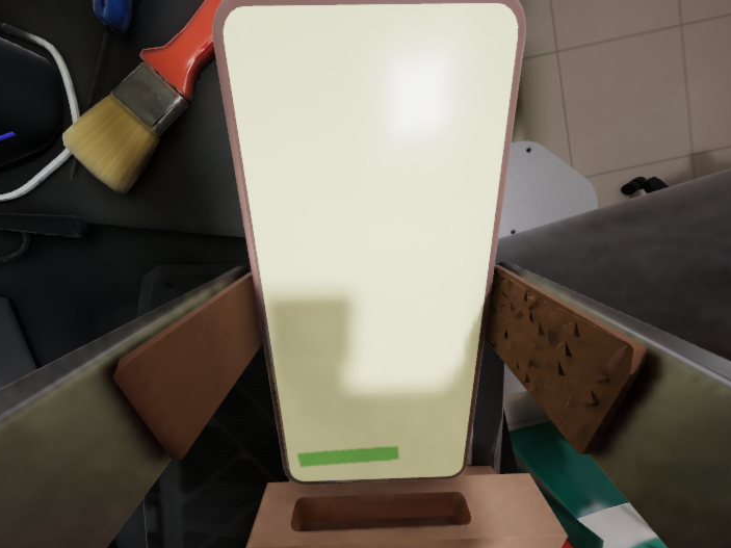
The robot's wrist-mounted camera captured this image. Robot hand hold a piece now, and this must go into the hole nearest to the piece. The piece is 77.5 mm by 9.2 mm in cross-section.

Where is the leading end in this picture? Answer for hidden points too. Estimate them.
(375, 475)
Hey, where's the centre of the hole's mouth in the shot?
(381, 510)
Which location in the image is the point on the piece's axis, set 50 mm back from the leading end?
(374, 377)
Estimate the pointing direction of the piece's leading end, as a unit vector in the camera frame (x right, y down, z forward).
[0.02, 0.95, 0.30]
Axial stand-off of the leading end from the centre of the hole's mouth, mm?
21 mm
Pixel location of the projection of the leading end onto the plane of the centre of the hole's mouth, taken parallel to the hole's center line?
(375, 504)
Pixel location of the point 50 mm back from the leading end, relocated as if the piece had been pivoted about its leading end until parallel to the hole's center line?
(375, 384)
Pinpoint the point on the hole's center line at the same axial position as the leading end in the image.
(381, 481)
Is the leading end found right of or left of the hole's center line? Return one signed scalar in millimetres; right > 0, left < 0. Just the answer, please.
-3
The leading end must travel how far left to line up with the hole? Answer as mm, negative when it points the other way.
-3
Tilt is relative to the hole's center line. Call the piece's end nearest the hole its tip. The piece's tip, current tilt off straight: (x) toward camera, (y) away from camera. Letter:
x
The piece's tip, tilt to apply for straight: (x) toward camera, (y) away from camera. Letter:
y
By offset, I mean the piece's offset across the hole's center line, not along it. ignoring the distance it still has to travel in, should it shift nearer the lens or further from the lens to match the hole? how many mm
nearer the lens, 2 mm
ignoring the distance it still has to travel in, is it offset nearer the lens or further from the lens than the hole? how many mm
further from the lens, 2 mm
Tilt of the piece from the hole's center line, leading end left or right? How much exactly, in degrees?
right, 0.7°
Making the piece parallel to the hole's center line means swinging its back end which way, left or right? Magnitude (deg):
right, 0.7°
